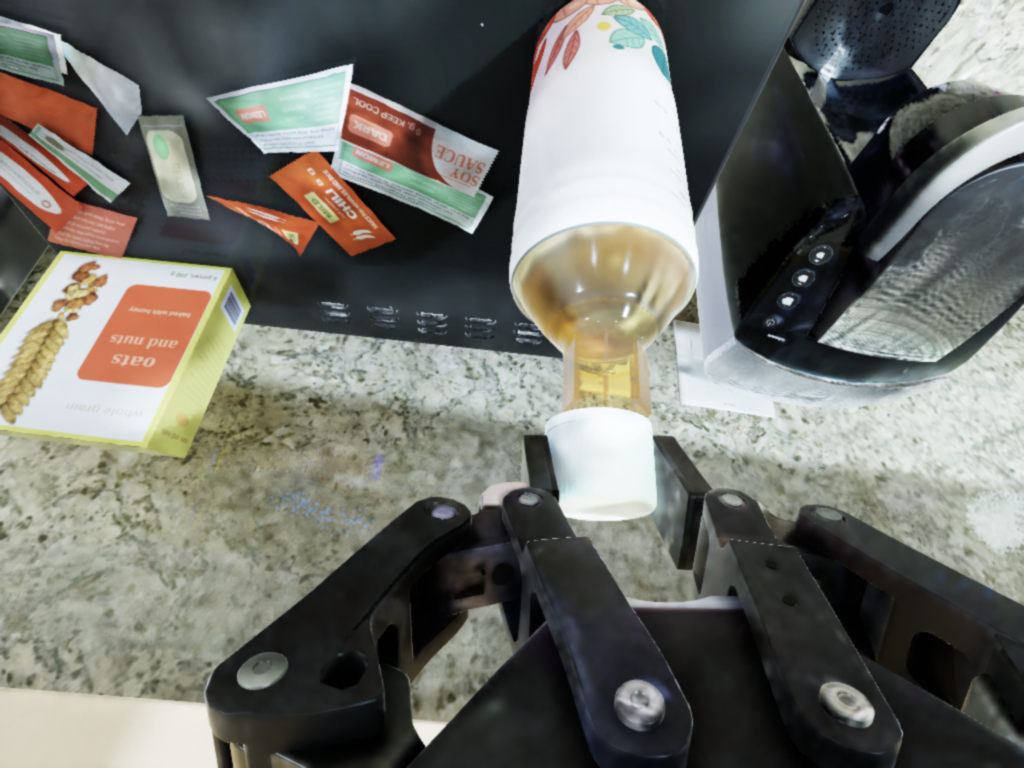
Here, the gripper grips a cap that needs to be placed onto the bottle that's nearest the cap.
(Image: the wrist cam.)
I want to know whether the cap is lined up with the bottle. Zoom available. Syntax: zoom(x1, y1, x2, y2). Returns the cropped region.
zoom(490, 350, 690, 550)
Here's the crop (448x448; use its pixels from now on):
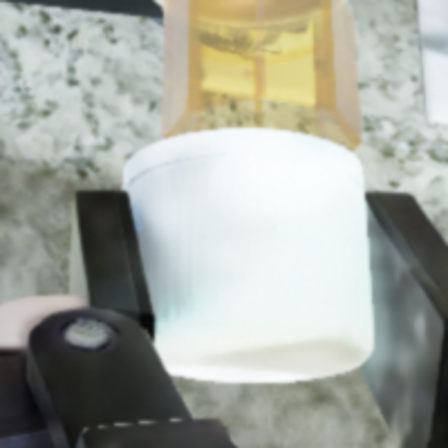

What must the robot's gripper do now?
Swing the cap's rear end 5° closer to the camera, pivoting on its leading end. Shift the cap 2.7 mm right. Then slide it straight on.
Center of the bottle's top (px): (260, 144)
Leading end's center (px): (240, 174)
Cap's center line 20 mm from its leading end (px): (242, 320)
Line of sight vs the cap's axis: 68°
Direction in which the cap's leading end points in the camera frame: [0.06, -0.89, 0.45]
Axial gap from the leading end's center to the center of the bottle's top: 4.6 mm
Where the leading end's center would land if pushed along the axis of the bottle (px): (240, 143)
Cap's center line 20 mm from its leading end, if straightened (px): (243, 315)
